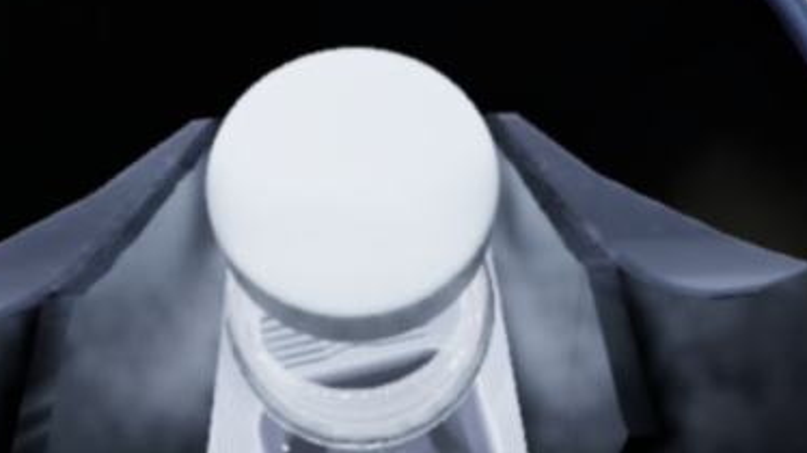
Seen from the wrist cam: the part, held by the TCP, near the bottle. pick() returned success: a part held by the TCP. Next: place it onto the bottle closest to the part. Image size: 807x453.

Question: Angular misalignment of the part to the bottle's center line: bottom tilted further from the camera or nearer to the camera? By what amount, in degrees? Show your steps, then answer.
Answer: Bottom at [355, 206]
10 mm back along its center line: [353, 178]
If it were straight, that would be at [352, 178]
The difference has a component of 0.3 px nearer to the camera
At about 6.77 px/mm, that's 0.3 / 6.77 = 0.0 mm
Its tail end leans asin(0.0 / 10) = 0° that way
So: 0°
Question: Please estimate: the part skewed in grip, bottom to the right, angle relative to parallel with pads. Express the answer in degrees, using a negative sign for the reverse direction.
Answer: -1
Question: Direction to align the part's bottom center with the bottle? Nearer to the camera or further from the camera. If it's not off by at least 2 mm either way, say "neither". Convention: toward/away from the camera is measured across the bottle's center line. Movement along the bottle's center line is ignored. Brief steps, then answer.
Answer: Bottom at [355, 206], bottle at [354, 274]
Gap along the axis ≈ 0.3 mm
Pushed straight on, it lands at [356, 207]
Its miss has a component of 66.2 px further from the camera
Scale that way ≈ 6.64 px/mm
Offset = 66.2 / 6.64 = 10.0 mm
So: nearer
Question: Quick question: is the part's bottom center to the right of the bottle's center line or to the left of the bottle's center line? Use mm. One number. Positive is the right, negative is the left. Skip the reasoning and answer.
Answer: 1.4
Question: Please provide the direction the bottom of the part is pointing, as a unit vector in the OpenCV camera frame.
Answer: [0.01, 0.46, 0.89]
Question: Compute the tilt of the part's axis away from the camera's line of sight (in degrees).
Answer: 22
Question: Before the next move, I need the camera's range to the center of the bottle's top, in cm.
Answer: 13.5 cm
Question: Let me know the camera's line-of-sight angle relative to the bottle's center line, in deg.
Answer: 19
